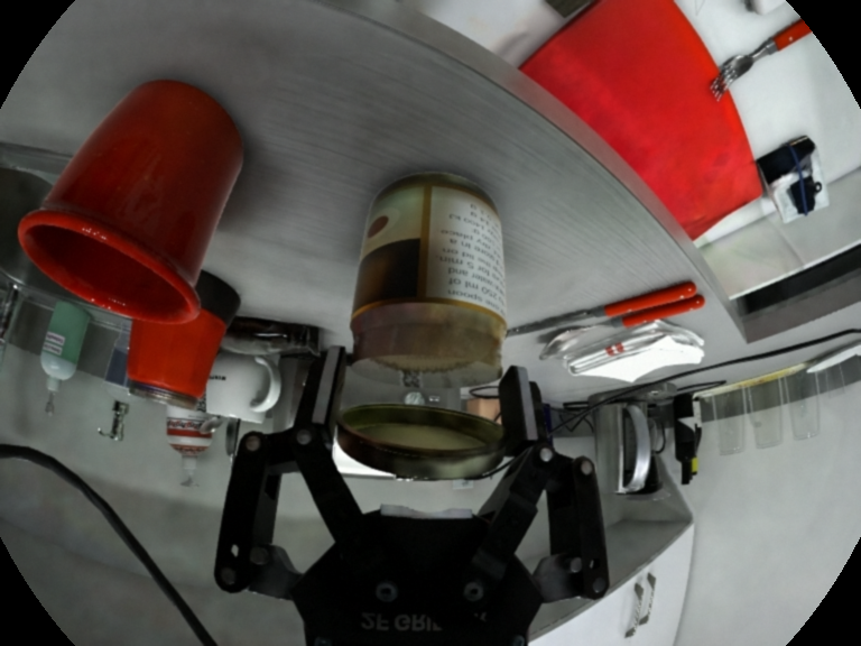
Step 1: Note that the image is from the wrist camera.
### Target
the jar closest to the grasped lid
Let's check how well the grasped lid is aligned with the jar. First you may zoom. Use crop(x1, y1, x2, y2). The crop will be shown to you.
crop(270, 300, 540, 570)
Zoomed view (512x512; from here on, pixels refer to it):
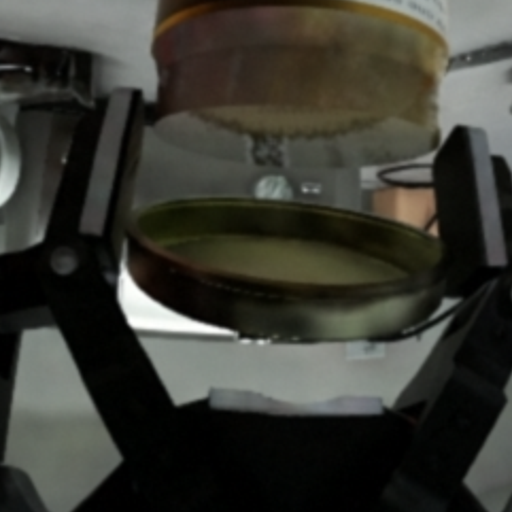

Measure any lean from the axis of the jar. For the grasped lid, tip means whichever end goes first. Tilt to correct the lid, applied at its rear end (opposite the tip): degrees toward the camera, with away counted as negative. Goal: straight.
19°

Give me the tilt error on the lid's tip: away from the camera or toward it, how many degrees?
Toward the camera, 19°

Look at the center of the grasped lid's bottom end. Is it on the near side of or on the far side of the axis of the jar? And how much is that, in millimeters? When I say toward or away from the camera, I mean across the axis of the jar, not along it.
Can't tell exactly from this view: probably between 4.0 mm to the near side and 7.0 mm to the far side. A closer look or another angle would help.

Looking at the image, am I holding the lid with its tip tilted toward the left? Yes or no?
No

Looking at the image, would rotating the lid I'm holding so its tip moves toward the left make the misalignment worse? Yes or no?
No

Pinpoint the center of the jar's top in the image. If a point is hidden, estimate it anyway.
(296, 143)

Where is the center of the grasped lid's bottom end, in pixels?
(290, 232)

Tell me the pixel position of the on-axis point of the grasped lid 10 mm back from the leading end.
(285, 272)

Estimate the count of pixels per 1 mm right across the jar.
4.3

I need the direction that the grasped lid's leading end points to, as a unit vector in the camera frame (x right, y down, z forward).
[0.11, -0.99, 0.04]

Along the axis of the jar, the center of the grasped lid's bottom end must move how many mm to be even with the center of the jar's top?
20.8 mm

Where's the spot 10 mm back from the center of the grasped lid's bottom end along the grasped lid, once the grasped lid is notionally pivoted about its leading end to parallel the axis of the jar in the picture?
(288, 275)

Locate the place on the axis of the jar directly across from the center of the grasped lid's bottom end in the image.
(292, 232)

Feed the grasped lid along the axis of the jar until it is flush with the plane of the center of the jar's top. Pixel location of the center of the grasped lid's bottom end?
(294, 144)

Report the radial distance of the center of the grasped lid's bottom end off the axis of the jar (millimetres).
0.7
